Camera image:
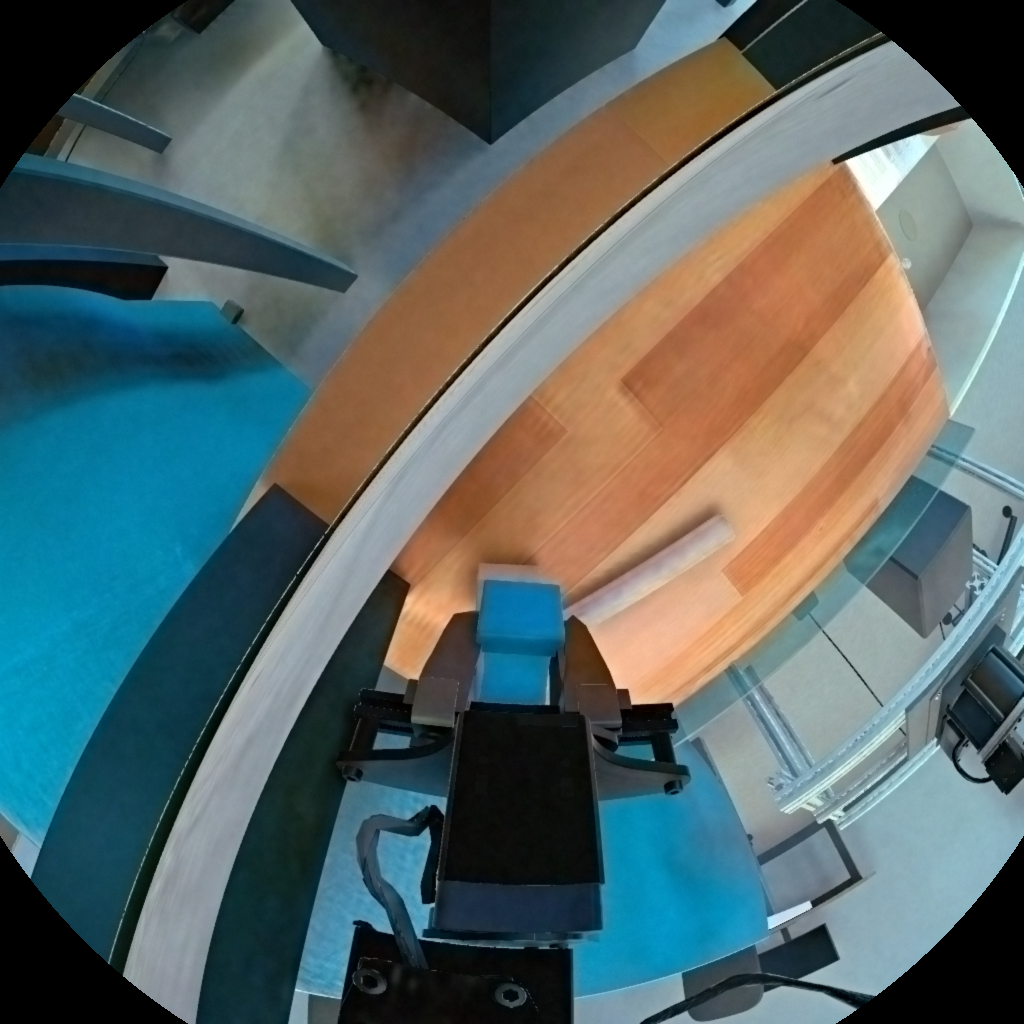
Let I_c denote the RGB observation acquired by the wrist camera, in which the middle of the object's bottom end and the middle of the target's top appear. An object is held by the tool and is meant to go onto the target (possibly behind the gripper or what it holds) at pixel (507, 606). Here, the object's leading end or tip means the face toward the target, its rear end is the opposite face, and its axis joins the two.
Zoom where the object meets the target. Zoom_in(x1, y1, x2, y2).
zoom_in(370, 540, 590, 760)
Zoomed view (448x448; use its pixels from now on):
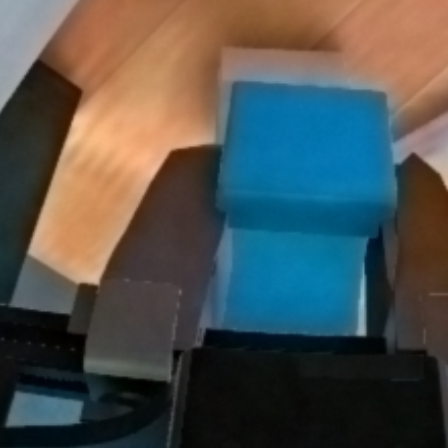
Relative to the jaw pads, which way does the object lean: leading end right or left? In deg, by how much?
0°
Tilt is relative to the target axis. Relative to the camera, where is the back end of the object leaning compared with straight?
Away from the camera
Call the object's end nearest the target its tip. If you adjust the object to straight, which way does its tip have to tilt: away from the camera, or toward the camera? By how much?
Away from the camera, 5 degrees
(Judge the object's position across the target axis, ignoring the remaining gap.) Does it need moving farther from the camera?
Yes.
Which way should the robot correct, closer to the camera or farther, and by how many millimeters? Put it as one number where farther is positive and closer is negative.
+1.7 mm
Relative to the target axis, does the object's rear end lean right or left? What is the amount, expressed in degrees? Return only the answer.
6° left
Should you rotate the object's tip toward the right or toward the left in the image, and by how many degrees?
Toward the left, 6°
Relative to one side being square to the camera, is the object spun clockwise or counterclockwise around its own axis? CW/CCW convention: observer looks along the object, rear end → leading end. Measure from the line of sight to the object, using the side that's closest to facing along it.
Clockwise
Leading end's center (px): (296, 194)
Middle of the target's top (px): (280, 135)
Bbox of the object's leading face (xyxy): [223, 75, 387, 287]
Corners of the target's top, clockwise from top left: (218, 79), (350, 82), (336, 185), (214, 183)
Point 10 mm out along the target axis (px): (282, 162)
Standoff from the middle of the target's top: 23.2 mm
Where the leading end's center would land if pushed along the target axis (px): (289, 128)
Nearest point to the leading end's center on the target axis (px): (286, 201)
